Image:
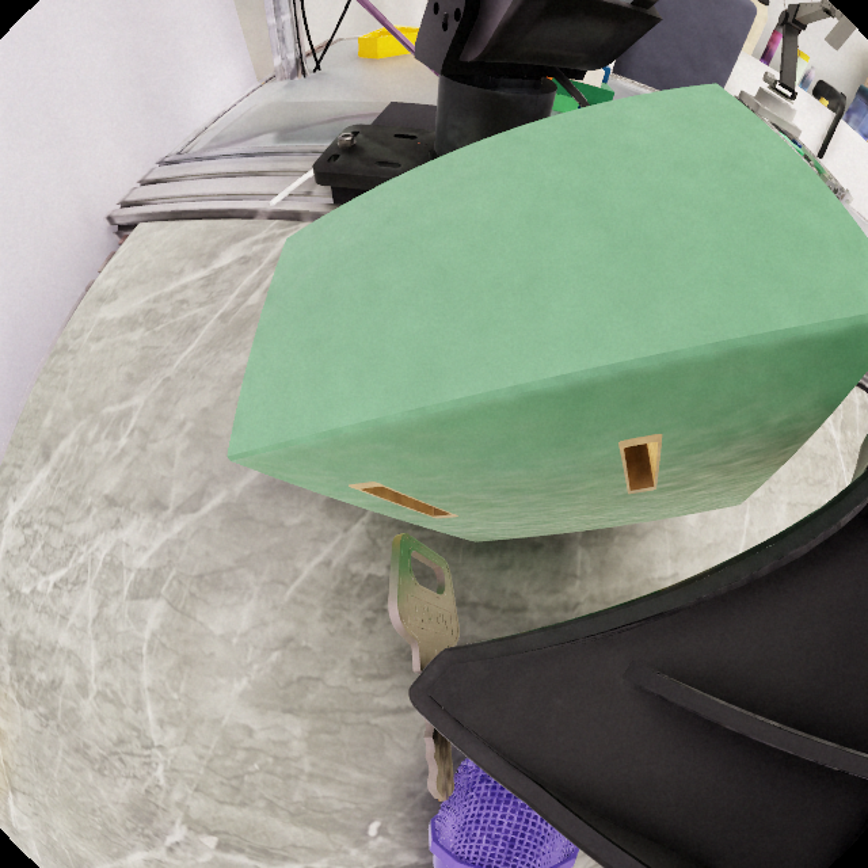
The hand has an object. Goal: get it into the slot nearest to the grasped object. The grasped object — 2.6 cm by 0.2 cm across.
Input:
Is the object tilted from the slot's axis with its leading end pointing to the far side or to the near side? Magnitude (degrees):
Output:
far side, 17°

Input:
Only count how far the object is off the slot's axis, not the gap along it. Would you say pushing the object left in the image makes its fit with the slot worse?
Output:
No

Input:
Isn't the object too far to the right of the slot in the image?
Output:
Yes

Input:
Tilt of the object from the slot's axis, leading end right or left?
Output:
left

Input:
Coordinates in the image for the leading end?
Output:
(423, 547)

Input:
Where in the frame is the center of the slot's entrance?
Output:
(411, 503)

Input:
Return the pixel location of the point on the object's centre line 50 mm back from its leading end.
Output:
(442, 793)

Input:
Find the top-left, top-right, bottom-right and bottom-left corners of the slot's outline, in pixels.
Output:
(359, 489), (381, 486), (452, 514), (432, 516)

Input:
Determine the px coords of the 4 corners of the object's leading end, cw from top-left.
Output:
(392, 530), (402, 528), (448, 560), (440, 562)

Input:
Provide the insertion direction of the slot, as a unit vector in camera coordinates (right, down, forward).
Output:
[0.01, -0.92, 0.39]

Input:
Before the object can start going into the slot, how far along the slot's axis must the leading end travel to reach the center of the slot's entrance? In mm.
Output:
9.5 mm

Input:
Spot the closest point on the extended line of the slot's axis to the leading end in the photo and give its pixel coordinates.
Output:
(410, 547)

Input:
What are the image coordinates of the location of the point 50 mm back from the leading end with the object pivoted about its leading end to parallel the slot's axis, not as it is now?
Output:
(421, 772)

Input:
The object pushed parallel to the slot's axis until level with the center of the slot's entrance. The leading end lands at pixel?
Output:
(424, 503)

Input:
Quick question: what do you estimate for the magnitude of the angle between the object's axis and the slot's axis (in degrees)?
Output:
17°
